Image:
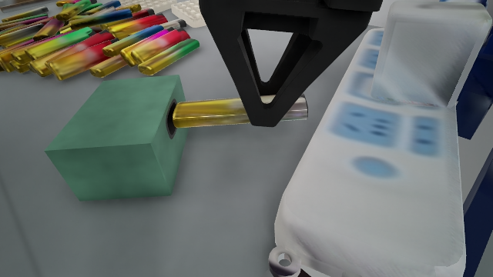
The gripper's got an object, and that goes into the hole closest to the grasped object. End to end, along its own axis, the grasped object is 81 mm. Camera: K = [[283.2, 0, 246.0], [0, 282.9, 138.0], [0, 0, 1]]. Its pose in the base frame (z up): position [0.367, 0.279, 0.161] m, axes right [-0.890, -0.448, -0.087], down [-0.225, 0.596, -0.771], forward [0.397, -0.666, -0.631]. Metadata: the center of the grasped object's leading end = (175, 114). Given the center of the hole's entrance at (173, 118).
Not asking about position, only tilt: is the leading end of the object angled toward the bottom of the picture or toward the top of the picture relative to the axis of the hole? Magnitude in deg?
0°
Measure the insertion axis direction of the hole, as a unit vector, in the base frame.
[0.89, 0.45, 0.00]
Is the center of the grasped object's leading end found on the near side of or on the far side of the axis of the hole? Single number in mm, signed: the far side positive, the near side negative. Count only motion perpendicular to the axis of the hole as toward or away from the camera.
-1.6
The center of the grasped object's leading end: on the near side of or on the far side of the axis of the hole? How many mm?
1.6 mm to the near side
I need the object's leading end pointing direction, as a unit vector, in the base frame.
[0.90, 0.44, -0.01]
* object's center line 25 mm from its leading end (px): (215, 112)
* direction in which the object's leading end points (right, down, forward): [-1.00, 0.06, 0.07]
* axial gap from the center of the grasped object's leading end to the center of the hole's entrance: 2.5 mm
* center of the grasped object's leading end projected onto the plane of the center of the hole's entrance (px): (172, 115)
